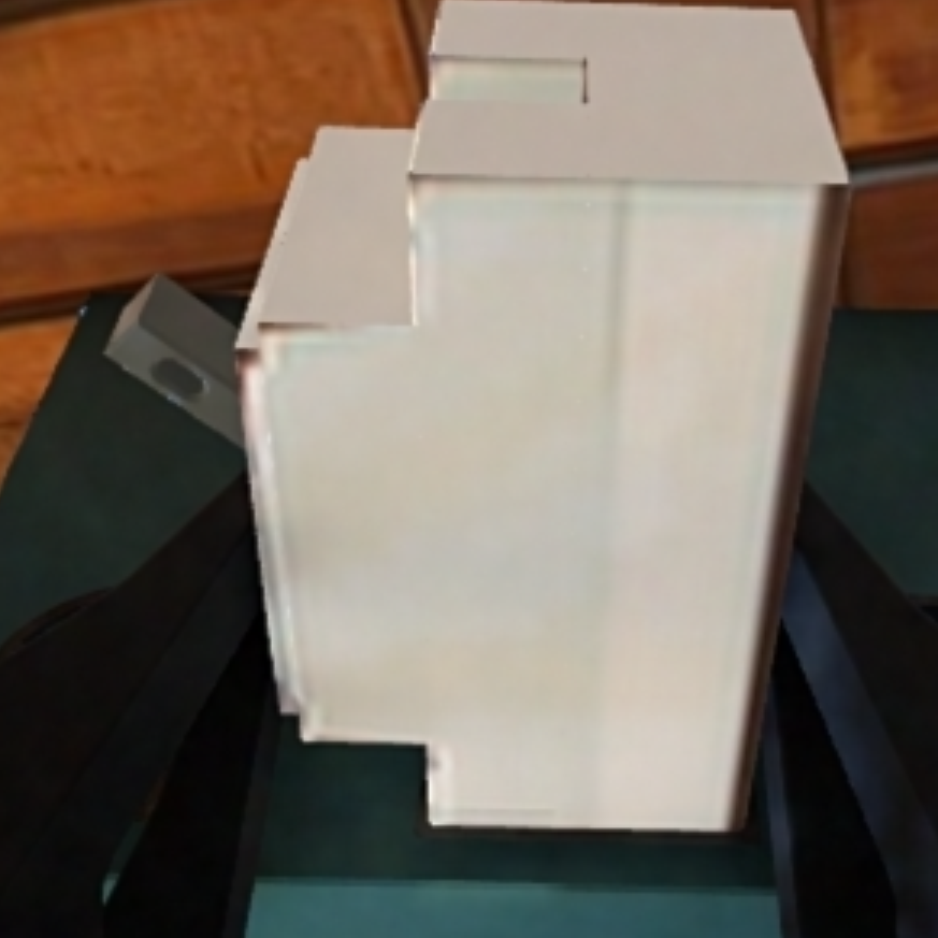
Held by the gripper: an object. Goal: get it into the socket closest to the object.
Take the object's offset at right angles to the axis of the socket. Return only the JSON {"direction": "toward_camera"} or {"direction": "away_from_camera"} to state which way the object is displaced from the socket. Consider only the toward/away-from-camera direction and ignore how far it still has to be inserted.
{"direction": "toward_camera"}
